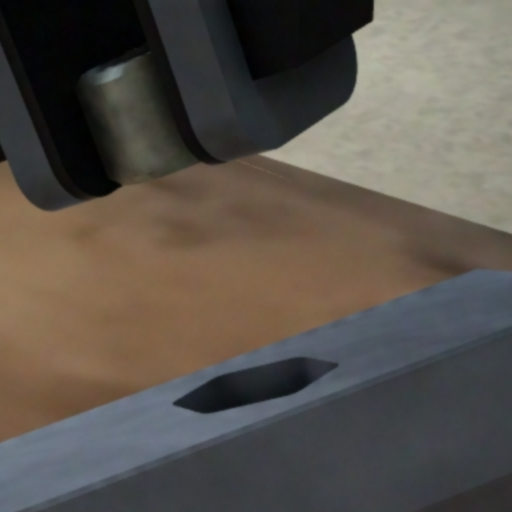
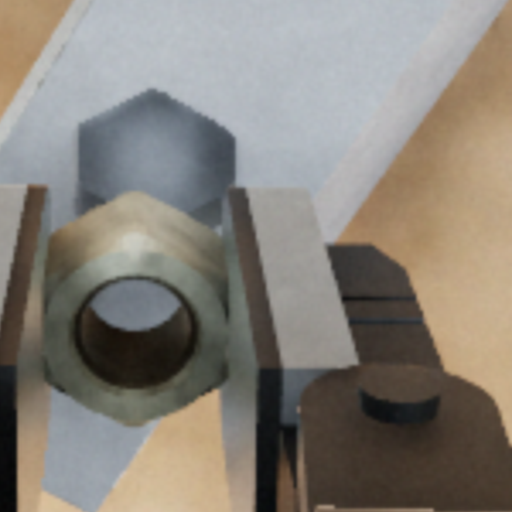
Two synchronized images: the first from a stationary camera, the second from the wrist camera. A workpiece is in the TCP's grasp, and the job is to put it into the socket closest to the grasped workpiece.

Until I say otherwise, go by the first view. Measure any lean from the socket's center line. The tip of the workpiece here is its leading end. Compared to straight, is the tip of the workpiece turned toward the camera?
No
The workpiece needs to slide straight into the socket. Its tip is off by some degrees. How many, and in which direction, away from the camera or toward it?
1.7 degrees, away from the camera.
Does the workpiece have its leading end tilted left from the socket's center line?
no
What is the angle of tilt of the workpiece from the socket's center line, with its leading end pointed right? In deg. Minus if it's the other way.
6.3
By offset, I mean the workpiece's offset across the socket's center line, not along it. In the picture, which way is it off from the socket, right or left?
left
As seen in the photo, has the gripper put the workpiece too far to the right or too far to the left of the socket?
It has put it too far to the left.
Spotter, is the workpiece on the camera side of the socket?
Yes
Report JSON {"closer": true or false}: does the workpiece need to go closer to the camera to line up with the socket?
{"closer": false}
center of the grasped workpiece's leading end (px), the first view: (190, 155)
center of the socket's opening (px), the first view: (254, 384)
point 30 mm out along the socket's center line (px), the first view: (185, 93)
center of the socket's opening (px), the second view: (152, 174)
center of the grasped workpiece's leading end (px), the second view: (134, 280)
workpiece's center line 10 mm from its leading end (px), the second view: (135, 331)
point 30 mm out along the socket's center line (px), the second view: (130, 331)
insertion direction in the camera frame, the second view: [0.08, -0.35, 0.93]
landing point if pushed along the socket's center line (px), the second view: (152, 159)
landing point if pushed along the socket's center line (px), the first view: (246, 389)
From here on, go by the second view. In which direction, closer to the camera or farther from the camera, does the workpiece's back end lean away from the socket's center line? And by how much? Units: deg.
closer, 5.5°
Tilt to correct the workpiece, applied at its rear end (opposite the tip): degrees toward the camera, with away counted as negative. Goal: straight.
-5.5°
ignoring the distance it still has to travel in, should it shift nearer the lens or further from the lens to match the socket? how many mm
further from the lens, 1.6 mm
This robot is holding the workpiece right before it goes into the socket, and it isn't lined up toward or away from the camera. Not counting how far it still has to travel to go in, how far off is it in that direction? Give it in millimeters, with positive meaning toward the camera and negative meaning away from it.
+1.6 mm
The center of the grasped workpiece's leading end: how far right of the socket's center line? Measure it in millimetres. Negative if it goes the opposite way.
-0.2
